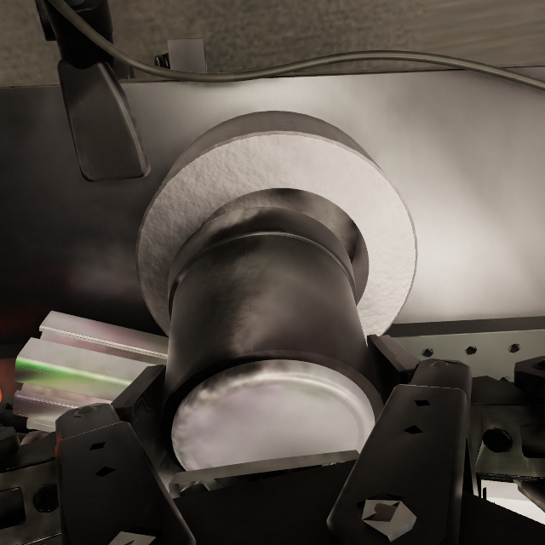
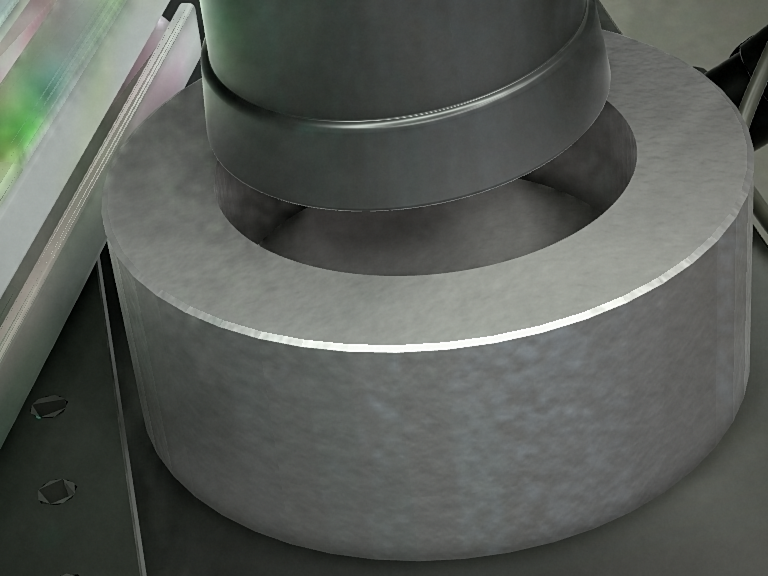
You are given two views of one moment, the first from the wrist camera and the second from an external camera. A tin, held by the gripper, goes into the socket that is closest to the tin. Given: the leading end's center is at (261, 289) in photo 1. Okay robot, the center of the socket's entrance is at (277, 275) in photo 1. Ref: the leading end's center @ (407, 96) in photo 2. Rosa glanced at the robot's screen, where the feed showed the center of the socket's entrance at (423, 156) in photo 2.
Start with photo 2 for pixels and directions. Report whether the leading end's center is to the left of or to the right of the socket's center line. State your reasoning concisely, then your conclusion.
Leading end at (407, 96), socket at (423, 156)
Gap along the axis ≈ 9.2 mm
Pushed straight in, it lands at (411, 139)
Its miss has a component of 10.6 px to the left
Scale that way ≈ 5.37 px/mm
Offset = 10.6 / 5.37 = 2.0 mm
So: Left
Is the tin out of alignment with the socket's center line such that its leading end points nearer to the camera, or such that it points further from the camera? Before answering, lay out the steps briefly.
If it were straight, the tin would be seen about 62° from end-on
It's seen about 60° from end-on
Its rear end leans 62 - 60 = 2° nearer to the camera, so its leading end points further from the camera
So: Further
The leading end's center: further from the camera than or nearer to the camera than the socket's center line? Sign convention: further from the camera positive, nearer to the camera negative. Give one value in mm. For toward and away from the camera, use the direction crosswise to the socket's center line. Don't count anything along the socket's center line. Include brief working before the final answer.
Photo 2: leading end at (407, 96), socket at (423, 156)
Photo 1: leading end at (261, 289), socket at (277, 275)
Let g be the gap along the axis, d the offset away from photo 2's camera, and s the offset to the right in photo 2
s ≈ -2.0 mm
In photo 2 it looks 11.3 mm out along the axis: 0.86 g + 0.5 d = 11.3
In photo 1 it looks -7.0 mm across the axis (right is positive): -0.98 d + 0.2 s = -7.0
Solving: g = 9.2 mm, d = 6.7 mm
So: 6.7
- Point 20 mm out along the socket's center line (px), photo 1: (279, 301)
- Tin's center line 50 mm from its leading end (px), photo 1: (267, 381)
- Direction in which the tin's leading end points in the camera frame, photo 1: [-0.06, -0.55, 0.84]
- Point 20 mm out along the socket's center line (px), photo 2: (414, 60)
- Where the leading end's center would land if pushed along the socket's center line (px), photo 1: (261, 278)
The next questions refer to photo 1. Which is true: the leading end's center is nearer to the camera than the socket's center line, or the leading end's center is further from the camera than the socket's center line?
Further
